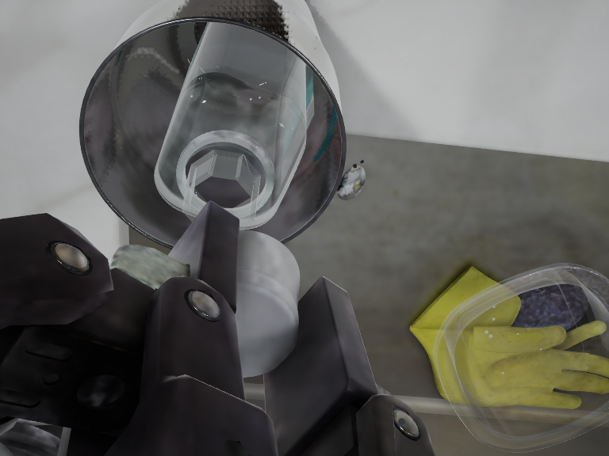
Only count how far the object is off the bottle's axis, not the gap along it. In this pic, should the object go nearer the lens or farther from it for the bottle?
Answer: Nearer
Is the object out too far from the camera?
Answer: Yes
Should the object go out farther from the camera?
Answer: No
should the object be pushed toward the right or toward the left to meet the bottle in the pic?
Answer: toward the left
